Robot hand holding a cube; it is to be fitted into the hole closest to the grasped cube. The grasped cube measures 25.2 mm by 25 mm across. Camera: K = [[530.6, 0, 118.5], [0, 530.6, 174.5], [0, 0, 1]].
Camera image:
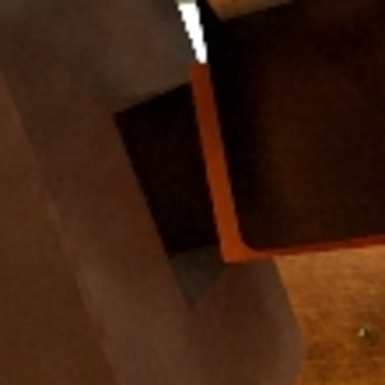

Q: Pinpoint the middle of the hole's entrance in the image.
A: (190, 180)

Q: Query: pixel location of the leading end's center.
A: (219, 158)

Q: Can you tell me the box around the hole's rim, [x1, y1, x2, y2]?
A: [107, 80, 250, 312]

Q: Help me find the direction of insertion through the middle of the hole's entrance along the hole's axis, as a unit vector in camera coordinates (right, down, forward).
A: [-0.80, 0.28, 0.54]

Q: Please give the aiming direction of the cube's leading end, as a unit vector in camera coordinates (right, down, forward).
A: [-0.93, 0.16, 0.33]

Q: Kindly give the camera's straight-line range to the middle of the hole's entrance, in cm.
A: 8.2 cm

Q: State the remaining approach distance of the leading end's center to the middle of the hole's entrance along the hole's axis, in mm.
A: 5.8 mm

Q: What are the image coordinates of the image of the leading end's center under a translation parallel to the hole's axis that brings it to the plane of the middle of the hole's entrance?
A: (185, 169)

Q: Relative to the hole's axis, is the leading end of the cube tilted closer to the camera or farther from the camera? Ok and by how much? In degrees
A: Closer, 13.4°

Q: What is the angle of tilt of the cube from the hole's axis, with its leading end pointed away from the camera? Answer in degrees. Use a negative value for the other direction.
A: -13.4

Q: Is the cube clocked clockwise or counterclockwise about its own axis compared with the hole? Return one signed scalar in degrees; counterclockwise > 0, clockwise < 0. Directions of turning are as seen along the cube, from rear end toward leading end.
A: -6.3

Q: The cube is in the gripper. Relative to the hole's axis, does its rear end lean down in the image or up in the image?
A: Down

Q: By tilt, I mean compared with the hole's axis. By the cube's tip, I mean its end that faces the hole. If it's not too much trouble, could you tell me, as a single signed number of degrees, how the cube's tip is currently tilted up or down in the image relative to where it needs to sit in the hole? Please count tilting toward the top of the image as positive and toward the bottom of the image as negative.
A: +8.1°

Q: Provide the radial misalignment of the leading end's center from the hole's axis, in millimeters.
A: 1.9 mm

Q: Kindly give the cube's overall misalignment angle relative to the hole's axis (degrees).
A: 15.6°
